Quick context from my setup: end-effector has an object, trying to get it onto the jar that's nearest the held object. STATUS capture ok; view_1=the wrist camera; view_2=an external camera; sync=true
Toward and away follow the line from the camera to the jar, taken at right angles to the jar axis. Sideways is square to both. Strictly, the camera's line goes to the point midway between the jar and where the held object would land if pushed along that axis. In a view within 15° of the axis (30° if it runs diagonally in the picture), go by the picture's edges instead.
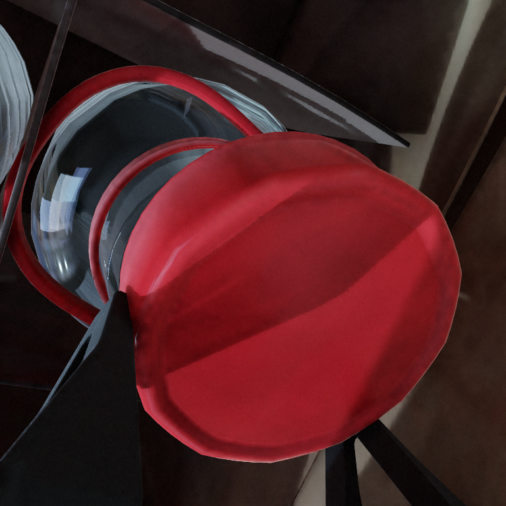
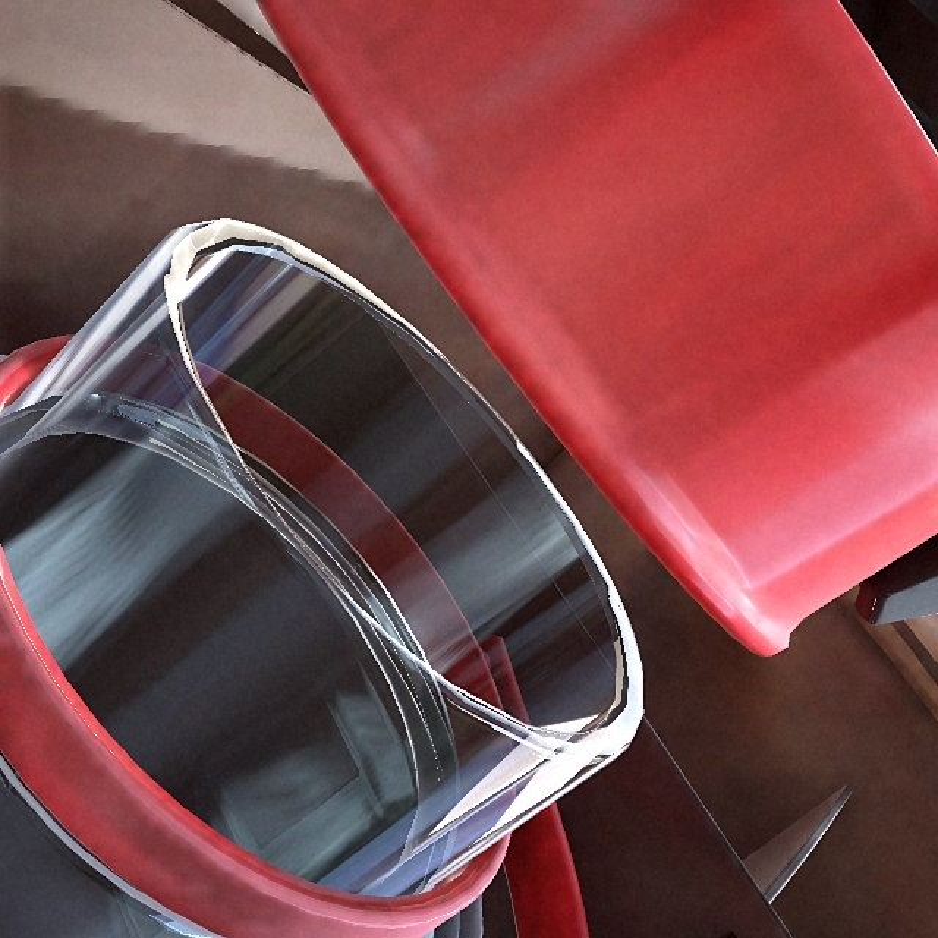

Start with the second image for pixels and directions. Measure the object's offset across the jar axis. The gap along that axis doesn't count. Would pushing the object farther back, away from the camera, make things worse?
No
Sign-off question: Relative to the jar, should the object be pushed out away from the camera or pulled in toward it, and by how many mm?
Out away from the camera, 9.7 mm
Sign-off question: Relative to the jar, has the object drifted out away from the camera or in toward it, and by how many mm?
In toward the camera, 9.7 mm
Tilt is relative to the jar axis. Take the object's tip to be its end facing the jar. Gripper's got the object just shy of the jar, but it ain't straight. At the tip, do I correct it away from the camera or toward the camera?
Away
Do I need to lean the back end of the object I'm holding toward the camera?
Yes.
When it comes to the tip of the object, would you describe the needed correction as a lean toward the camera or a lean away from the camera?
Away
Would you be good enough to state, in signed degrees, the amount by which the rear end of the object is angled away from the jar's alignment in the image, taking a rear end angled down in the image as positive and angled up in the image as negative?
+5°
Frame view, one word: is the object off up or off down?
up
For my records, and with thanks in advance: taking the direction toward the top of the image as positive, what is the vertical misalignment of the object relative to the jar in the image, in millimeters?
+9.0 mm
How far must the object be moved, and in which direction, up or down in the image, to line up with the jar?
9.0 mm down
